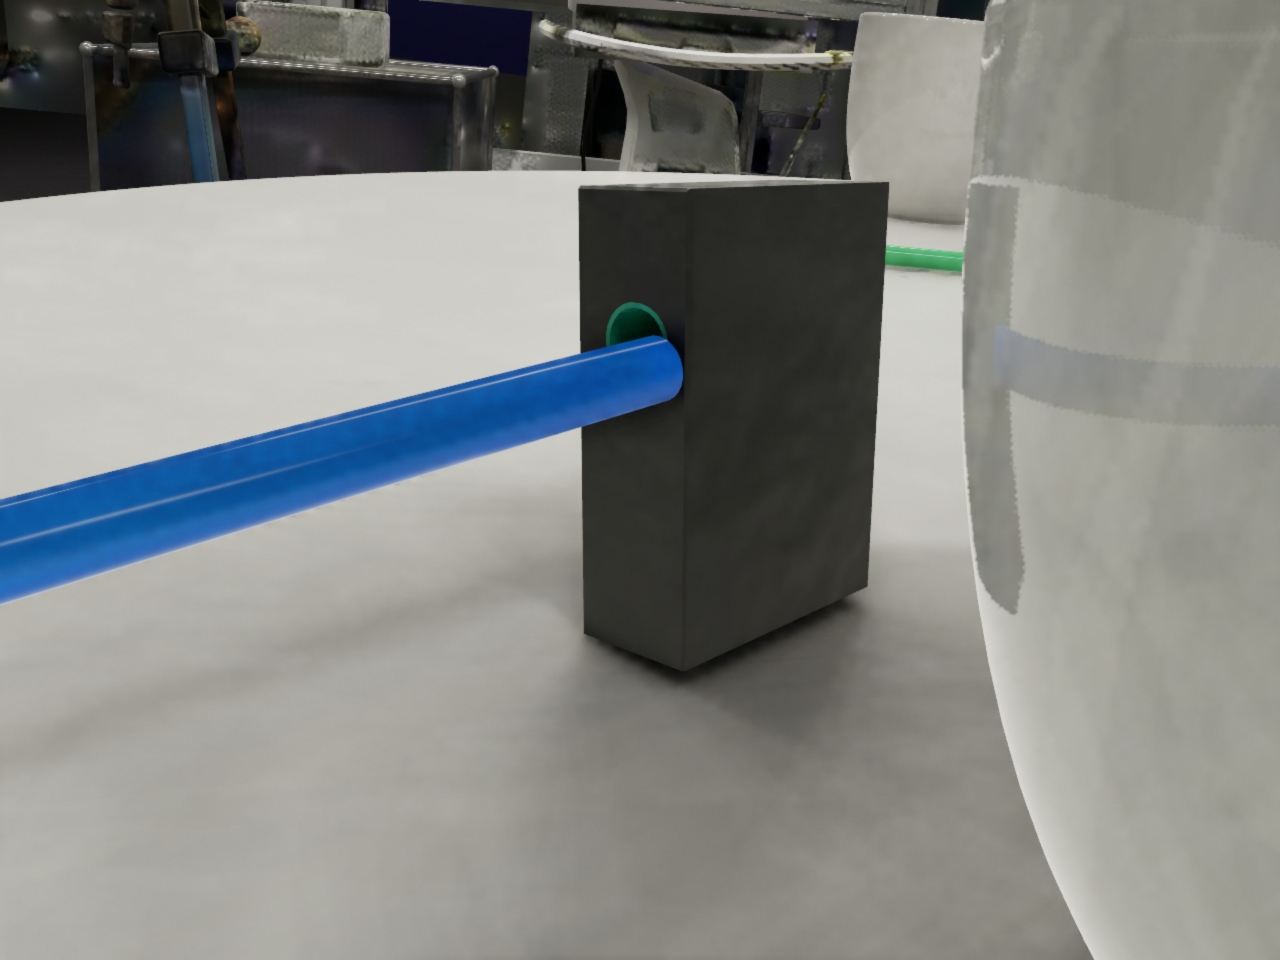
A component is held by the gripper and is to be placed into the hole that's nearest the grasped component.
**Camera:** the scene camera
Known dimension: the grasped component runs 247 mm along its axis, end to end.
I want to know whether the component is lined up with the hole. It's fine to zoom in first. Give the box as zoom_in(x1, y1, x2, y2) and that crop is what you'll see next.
zoom_in(460, 200, 750, 490)
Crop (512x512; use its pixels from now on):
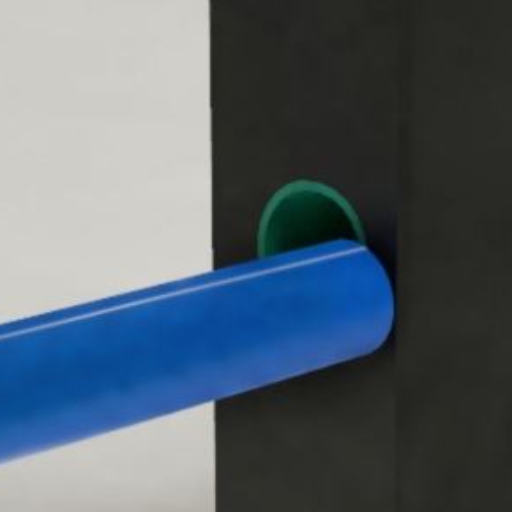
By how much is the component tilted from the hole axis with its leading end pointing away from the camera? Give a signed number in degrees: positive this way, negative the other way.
-2
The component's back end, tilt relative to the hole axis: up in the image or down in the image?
Down
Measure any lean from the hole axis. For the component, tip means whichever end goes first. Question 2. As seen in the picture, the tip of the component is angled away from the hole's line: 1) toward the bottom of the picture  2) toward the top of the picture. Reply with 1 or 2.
2
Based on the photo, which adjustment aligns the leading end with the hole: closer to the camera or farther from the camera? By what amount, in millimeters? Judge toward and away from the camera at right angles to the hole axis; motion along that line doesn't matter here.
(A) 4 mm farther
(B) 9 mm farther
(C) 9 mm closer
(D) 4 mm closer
A
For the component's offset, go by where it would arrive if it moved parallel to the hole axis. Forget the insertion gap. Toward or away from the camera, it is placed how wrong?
Too much toward the camera
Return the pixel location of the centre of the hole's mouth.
[311, 254]
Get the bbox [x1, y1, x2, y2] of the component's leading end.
[307, 238, 393, 355]
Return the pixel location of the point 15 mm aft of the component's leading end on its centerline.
[186, 343]
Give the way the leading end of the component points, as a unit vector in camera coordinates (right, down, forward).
[0.70, -0.26, 0.67]
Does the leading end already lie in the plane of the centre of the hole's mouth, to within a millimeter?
Yes
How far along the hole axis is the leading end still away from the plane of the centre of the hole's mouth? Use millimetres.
1 mm
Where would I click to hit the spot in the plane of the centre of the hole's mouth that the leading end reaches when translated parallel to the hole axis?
[358, 295]
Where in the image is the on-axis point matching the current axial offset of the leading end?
[303, 255]
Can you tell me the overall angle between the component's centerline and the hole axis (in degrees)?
4
